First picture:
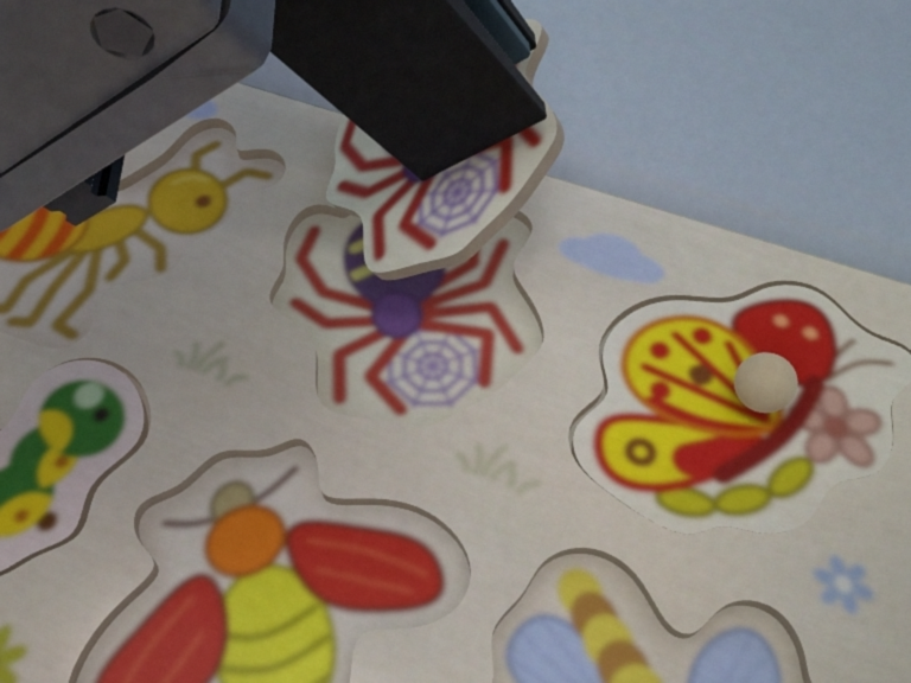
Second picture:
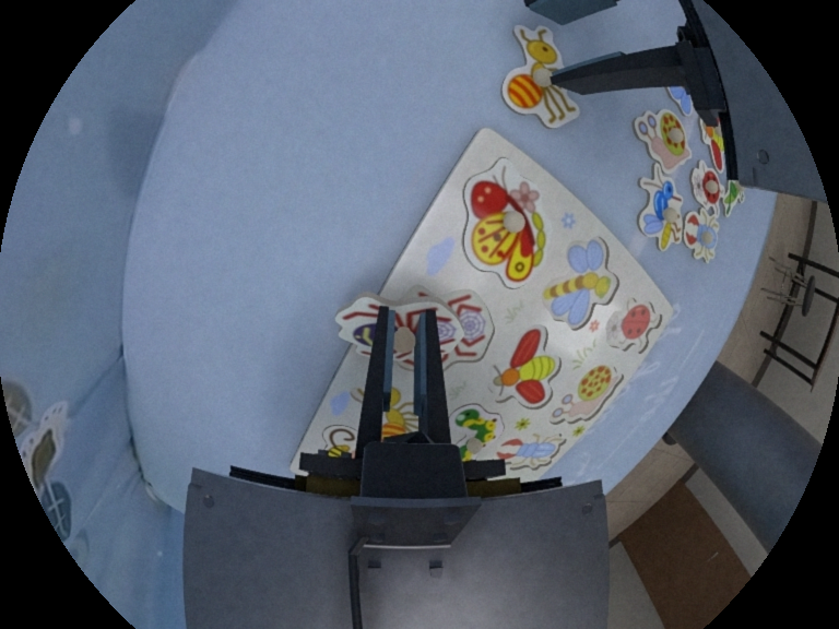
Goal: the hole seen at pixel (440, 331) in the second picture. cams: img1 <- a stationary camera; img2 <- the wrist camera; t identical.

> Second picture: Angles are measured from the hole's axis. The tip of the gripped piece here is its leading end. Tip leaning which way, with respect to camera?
Toward the camera.
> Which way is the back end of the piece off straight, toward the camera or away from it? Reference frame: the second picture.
Away from the camera, by 31°.
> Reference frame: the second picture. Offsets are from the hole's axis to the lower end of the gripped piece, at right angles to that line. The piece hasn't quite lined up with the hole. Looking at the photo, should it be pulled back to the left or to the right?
It should be pulled back to the right.
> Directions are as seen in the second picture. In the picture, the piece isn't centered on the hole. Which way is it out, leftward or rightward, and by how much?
Leftward, 22 mm
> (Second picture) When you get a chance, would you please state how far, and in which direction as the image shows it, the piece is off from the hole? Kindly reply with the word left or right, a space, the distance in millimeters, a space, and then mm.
left 22 mm
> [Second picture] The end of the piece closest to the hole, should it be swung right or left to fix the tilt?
It should be swung left.
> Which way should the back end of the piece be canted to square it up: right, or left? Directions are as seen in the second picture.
It should be canted right.
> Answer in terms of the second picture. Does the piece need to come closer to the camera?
No.
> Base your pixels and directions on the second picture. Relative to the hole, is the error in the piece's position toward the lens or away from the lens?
Toward the lens
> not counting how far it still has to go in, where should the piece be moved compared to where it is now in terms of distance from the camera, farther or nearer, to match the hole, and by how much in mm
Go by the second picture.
farther, 15 mm
